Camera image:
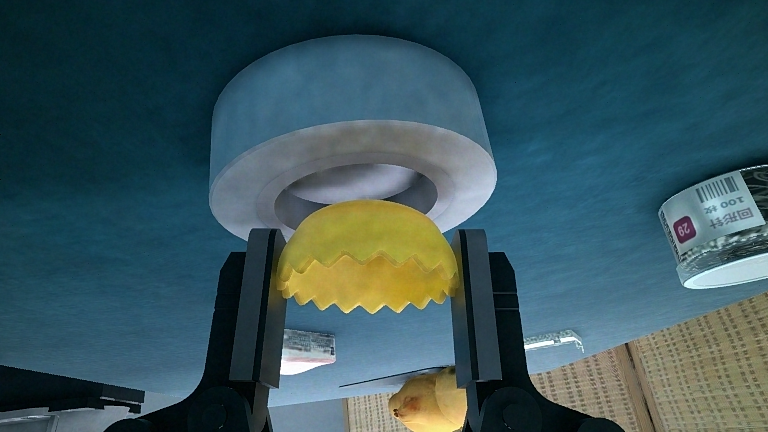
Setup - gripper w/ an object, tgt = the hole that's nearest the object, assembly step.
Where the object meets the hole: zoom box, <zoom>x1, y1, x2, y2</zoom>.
<zoom>250, 40, 560, 350</zoom>
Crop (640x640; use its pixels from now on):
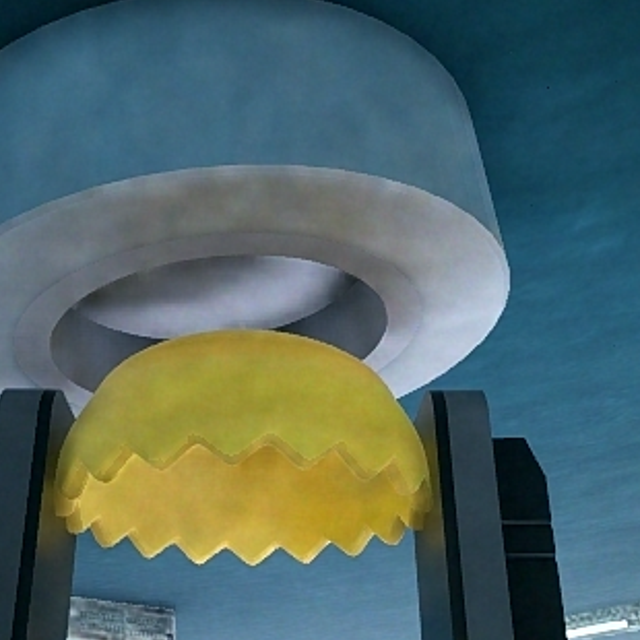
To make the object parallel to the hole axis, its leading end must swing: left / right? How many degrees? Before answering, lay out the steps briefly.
Leading end at (245, 372)
20 mm back along its center line: (243, 518)
If it were straight, that would be at (262, 517)
The difference has a component of 18.2 px left
At about 7.98 px/mm, that's 18.2 / 7.98 = 2.3 mm
Its rear end leans asin(2.3 / 20) = 7° that way, so its leading end points right
Final answer: left, 7°
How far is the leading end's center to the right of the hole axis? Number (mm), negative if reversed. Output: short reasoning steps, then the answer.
Leading end at (245, 372), hole at (221, 343)
Gap along the axis ≈ 5.9 mm
Pushed straight in, it lands at (241, 333)
Its miss has a component of 20.4 px right
Scale that way ≈ 7.27 px/mm
Offset = 20.4 / 7.27 = 2.8 mm
Final answer: 2.8
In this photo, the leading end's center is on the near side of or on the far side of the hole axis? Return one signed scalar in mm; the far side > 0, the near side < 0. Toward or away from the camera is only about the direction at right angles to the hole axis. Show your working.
Leading end at (245, 372), hole at (221, 343)
Gap along the axis ≈ 5.9 mm
Pushed straight in, it lands at (241, 333)
Its miss has a component of 8.1 px to the near side
Scale that way ≈ 3.22 px/mm
Offset = 8.1 / 3.22 = 2.5 mm
Final answer: -2.5
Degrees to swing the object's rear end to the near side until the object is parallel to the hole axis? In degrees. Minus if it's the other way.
0
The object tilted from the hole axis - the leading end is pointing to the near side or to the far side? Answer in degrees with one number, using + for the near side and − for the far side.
0
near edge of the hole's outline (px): (210, 256)
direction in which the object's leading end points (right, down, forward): [0.00, -0.91, 0.42]
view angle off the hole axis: 64°
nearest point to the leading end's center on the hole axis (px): (225, 382)
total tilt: 7°
